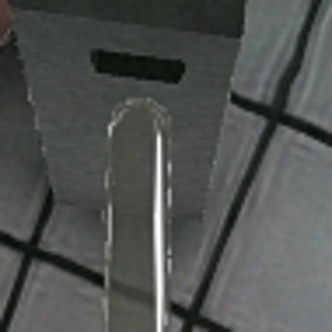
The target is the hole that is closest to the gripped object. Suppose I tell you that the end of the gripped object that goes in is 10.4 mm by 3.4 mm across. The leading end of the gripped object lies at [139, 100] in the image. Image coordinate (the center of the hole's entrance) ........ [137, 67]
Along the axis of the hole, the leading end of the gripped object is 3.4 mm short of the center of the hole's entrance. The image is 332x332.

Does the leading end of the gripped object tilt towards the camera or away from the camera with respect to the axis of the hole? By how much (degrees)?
towards, 1 degree
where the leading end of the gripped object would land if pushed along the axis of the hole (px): [141, 77]

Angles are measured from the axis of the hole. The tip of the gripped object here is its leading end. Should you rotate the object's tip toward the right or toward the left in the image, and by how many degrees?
Toward the right, 5°

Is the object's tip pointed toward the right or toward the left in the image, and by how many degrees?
Toward the left, 5°
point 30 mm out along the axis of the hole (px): [118, 272]
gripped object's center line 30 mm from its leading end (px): [136, 302]

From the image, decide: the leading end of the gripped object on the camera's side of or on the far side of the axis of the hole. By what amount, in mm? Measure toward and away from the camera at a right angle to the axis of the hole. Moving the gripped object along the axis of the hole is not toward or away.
far side, 3.0 mm
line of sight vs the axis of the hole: 65 degrees
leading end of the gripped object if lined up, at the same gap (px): [135, 91]
